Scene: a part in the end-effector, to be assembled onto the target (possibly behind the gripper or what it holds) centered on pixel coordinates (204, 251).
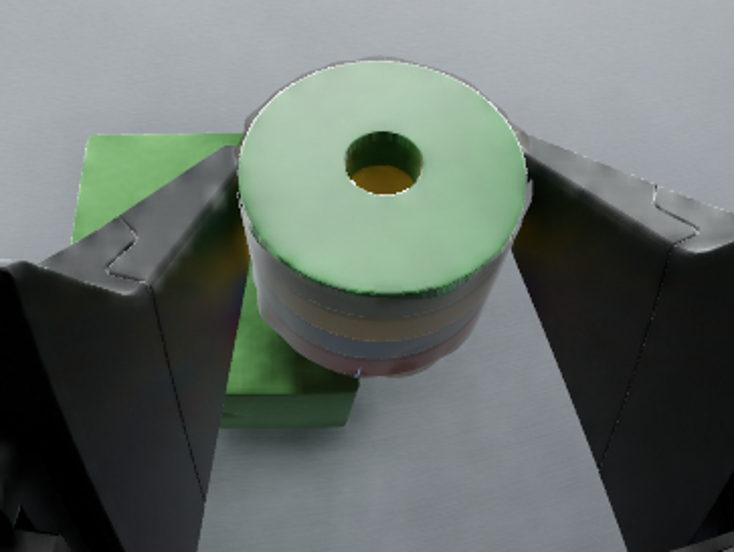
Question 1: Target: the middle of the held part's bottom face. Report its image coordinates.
[372, 267]
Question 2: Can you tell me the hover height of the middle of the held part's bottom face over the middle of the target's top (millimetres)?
13.9
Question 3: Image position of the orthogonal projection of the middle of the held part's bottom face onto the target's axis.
[193, 224]
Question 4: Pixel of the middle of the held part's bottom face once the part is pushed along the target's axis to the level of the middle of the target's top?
[367, 291]
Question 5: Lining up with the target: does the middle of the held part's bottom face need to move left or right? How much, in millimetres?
32.2 mm left
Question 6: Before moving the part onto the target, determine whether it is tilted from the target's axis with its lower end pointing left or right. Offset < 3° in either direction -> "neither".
neither
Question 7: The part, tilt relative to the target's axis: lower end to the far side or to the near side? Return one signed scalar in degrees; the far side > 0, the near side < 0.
-7
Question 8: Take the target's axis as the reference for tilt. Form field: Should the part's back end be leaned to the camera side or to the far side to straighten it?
The back end should be leaned 7° to the camera side.
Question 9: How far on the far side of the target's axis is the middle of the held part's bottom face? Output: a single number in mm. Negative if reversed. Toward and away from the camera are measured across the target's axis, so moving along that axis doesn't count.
-13.0
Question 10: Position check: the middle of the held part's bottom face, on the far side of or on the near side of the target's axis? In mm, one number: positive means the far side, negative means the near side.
-13.0
